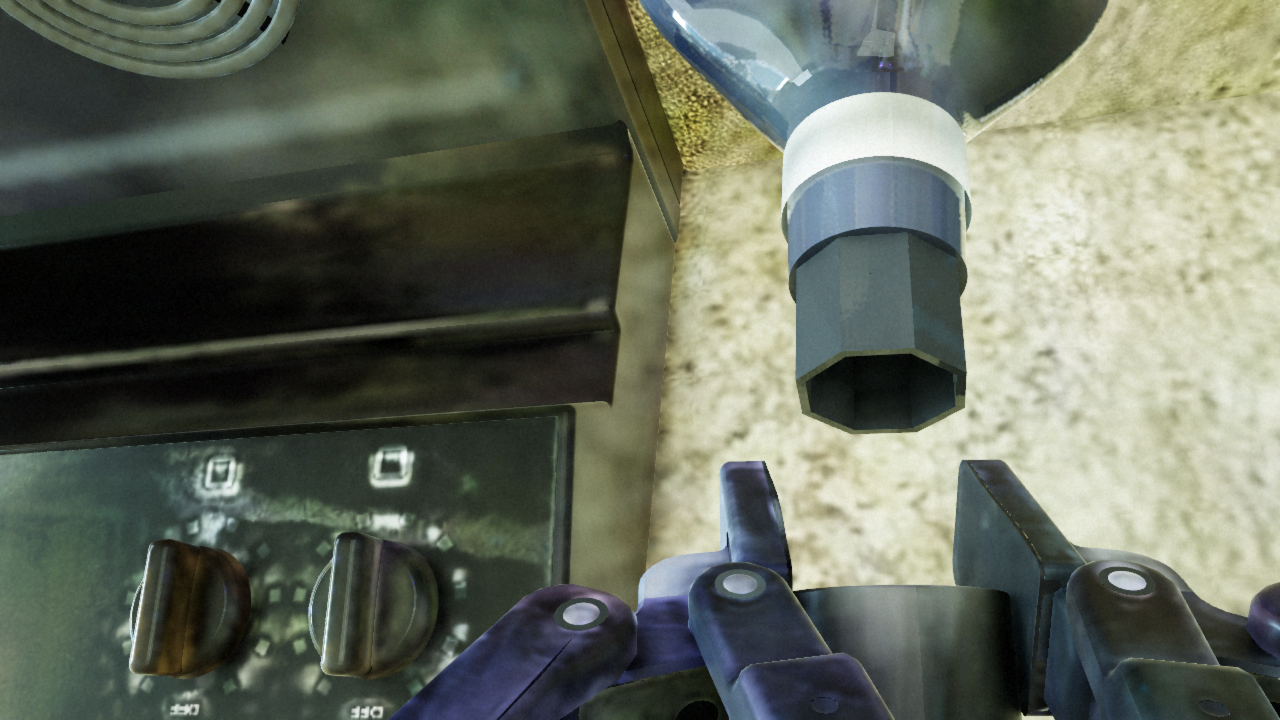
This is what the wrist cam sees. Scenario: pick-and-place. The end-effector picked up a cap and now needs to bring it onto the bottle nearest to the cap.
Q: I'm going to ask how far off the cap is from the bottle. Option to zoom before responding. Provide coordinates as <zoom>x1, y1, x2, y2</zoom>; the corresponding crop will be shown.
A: <zoom>600, 80, 1240, 720</zoom>
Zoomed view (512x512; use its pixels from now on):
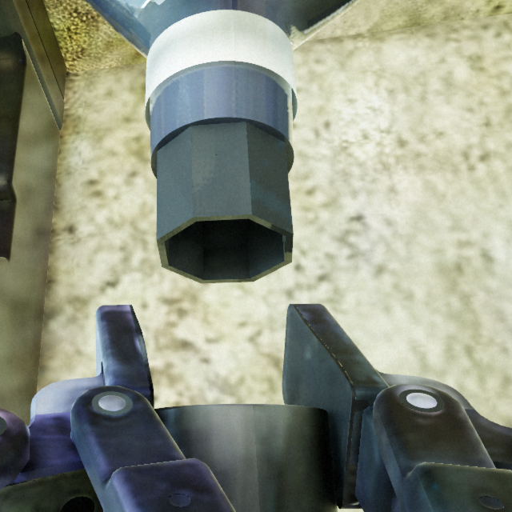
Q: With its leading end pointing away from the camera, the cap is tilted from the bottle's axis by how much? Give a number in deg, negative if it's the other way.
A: -15
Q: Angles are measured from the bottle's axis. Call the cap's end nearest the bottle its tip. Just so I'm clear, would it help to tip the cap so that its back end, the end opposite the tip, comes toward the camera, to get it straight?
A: Yes
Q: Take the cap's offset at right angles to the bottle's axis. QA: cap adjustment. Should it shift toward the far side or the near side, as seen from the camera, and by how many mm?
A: Near side, 3.3 mm
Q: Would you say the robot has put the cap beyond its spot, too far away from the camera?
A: Yes
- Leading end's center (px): (231, 413)
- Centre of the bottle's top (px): (224, 251)
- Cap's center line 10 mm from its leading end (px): (235, 472)
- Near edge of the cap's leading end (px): (231, 403)
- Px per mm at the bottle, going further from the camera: 2.7
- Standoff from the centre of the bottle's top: 31.0 mm
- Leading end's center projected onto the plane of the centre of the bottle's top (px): (225, 260)
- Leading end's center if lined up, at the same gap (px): (230, 406)
